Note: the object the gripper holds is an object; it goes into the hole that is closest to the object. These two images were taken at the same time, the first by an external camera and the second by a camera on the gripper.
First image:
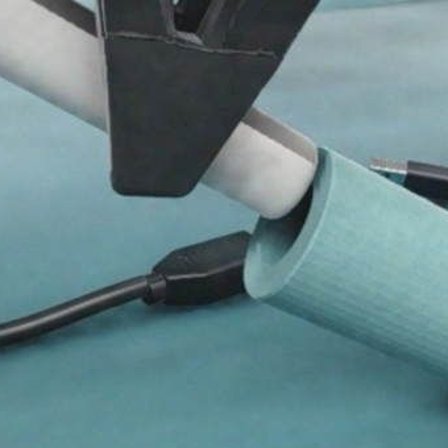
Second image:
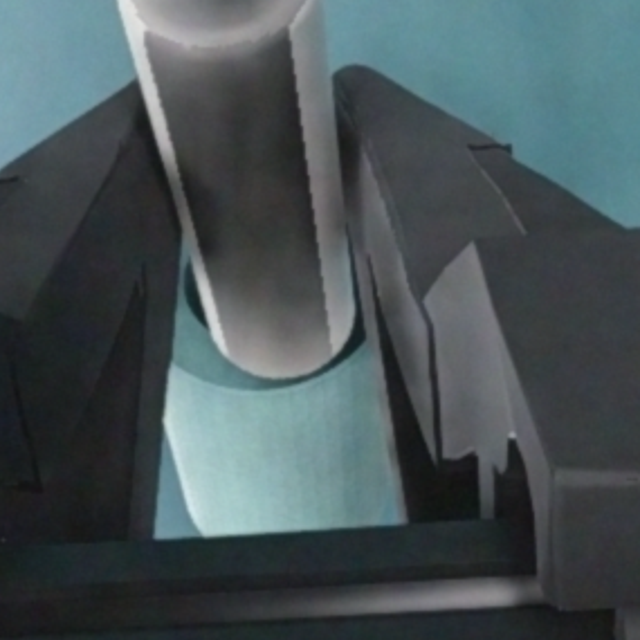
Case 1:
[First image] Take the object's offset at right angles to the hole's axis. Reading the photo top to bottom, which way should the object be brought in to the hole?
Toward the bottom

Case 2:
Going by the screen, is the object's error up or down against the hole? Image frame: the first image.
The error is up on the screen.

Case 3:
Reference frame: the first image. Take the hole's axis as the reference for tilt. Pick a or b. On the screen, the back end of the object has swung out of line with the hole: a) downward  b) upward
b

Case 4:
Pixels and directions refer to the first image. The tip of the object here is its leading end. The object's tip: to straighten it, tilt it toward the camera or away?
Toward, by 2°.

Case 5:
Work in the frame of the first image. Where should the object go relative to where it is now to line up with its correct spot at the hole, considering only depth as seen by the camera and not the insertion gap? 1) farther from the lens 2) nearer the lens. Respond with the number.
2

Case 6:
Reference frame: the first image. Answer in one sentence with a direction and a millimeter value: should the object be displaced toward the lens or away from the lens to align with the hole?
It should be displaced 1 mm toward the lens.

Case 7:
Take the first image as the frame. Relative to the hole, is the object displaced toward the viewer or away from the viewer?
Away from the viewer
